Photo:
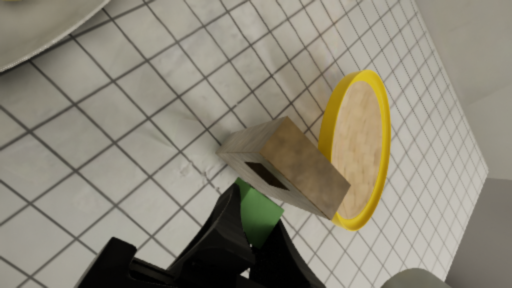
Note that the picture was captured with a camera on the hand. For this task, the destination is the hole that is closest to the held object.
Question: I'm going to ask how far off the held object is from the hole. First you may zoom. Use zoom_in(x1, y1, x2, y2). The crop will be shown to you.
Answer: zoom_in(230, 130, 340, 240)
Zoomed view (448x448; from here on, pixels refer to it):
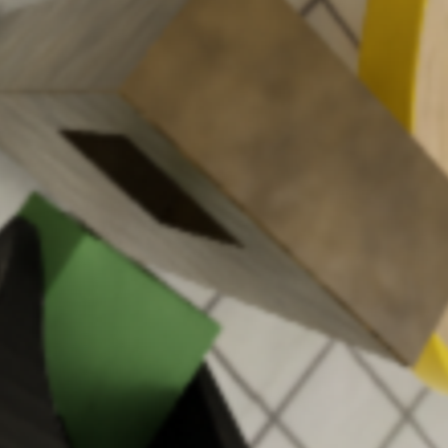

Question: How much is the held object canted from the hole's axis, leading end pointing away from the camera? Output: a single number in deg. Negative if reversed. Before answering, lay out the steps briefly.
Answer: If it were straight, the held object would be seen about 82° from end-on
It's seen about 91° from end-on
Its rear end leans 91 - 82 = 9° away from the camera, so its leading end points toward the camera
=> -9

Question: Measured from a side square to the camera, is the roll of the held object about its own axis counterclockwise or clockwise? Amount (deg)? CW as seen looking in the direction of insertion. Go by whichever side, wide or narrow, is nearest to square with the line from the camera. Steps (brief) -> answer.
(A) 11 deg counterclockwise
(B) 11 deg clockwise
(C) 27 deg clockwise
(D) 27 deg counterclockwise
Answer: Across its leading end, its midline runs from (56,207) to (183,295)
Square to the camera, that would run from (52,203) to (193,304)
So it's rolled about 27° clockwise
=> C

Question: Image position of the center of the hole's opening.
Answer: (144,185)

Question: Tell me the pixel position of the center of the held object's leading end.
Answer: (121,253)

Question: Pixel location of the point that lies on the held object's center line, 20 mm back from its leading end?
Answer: (62,341)

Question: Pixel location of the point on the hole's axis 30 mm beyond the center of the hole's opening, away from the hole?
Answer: (54,309)

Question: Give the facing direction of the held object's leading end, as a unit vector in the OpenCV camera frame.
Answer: [0.57, -0.81, 0.16]

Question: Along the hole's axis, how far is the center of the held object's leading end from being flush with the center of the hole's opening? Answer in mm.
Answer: 14.0 mm

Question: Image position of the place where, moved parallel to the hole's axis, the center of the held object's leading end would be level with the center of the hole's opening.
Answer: (162,196)

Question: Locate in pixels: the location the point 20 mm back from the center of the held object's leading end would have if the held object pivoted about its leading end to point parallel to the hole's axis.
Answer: (59,340)
